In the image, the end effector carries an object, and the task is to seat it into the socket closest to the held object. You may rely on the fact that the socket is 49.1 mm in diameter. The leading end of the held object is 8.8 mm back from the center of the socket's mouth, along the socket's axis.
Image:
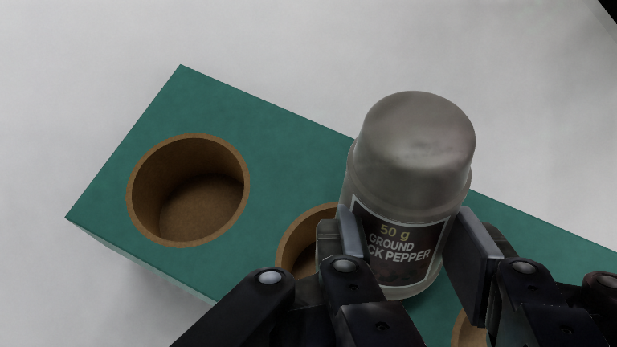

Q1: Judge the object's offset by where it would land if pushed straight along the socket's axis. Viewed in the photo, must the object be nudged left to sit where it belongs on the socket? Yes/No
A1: Yes

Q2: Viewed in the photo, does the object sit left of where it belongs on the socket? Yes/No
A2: No

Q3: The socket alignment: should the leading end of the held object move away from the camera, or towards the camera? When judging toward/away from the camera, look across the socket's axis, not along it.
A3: towards

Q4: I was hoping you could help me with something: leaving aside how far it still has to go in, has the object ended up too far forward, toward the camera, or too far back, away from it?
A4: back

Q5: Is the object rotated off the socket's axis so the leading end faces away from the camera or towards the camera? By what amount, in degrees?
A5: 13° towards

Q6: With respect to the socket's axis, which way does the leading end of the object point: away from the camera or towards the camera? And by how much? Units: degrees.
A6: 13° towards

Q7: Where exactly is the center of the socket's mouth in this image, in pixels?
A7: (342, 264)

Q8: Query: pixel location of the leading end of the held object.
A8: (384, 246)

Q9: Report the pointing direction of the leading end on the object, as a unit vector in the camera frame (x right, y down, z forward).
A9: [-0.03, 0.60, 0.80]

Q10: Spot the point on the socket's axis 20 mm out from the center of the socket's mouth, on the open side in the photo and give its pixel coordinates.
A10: (343, 250)

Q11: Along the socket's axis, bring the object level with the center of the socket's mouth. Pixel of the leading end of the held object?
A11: (382, 252)

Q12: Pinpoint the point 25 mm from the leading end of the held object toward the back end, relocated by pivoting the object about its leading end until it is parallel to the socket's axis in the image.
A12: (391, 225)
